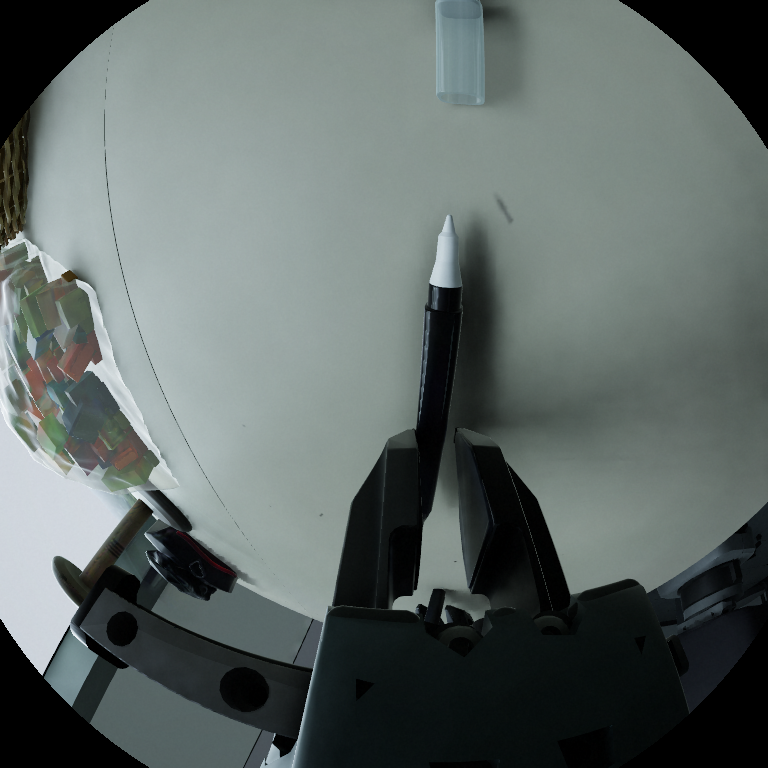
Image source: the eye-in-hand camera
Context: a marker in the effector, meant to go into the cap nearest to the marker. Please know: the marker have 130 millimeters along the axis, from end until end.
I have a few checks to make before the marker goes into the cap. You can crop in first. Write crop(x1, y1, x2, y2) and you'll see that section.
crop(280, 40, 630, 390)
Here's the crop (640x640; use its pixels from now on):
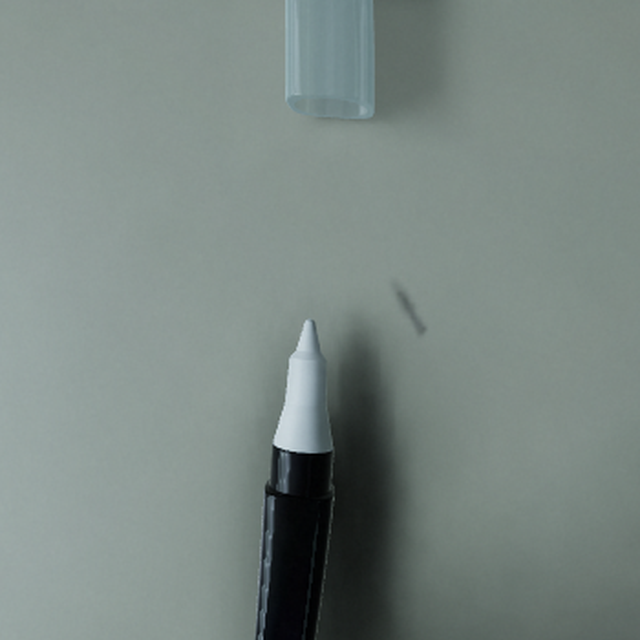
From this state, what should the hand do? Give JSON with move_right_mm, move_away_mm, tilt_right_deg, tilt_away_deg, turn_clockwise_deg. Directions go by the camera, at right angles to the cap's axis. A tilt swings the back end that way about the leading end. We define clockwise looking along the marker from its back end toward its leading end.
{"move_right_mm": 1.5, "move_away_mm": 0.1, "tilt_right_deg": -1, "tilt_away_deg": 4, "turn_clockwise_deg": 0}
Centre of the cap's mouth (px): [330, 107]
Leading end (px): [310, 318]
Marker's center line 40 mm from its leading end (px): [290, 590]
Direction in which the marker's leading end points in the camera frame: [0.00, -0.84, -0.55]
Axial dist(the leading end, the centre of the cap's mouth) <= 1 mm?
No
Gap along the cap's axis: 28.7 mm
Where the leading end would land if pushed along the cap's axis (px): [318, 106]
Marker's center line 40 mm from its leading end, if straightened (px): [287, 581]
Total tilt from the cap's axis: 4 degrees
